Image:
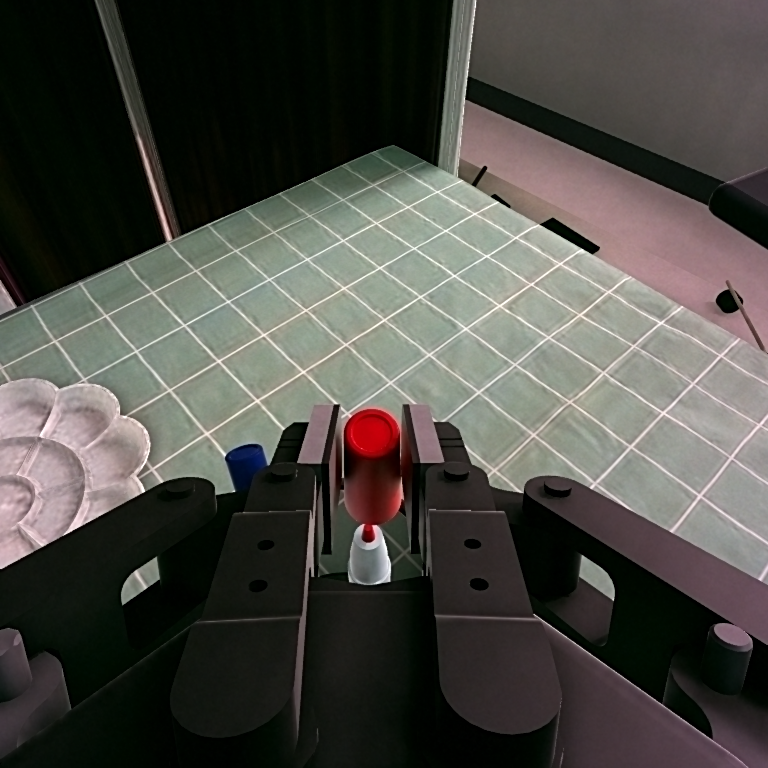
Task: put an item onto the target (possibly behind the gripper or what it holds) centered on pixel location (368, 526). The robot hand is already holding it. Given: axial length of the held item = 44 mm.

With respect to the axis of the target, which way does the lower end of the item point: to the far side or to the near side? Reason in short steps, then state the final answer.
Lower end at [372, 497]
30 mm back along its center line: [372, 456]
If it were straight, that would be at [372, 440]
The difference has a component of 15.8 px to the near side
At about 3.21 px/mm, that's 15.8 / 3.21 = 4.9 mm
Its back end leans asin(4.9 / 30) = 9° that way, so its lower end points to the far side
Final answer: Far side

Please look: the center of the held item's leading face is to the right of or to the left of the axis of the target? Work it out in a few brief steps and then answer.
Lower end at [372, 497], target at [368, 526]
Gap along the axis ≈ 26.9 mm
Pushed straight on, it lands at [373, 537]
Its miss has a component of 4.8 px right
Scale that way ≈ 2.97 px/mm
Offset = 4.8 / 2.97 = 1.6 mm
Final answer: Right

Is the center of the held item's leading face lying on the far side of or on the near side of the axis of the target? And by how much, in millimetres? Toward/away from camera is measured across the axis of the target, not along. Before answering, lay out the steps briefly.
Lower end at [372, 497], target at [368, 526]
Gap along the axis ≈ 26.9 mm
Pushed straight on, it lands at [373, 537]
Its miss has a component of 11.1 px to the near side
Scale that way ≈ 2.74 px/mm
Offset = 11.1 / 2.74 = 4.1 mm
Final answer: 4.1 mm to the near side

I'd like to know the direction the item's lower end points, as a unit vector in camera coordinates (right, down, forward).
[-0.01, 0.51, 0.86]
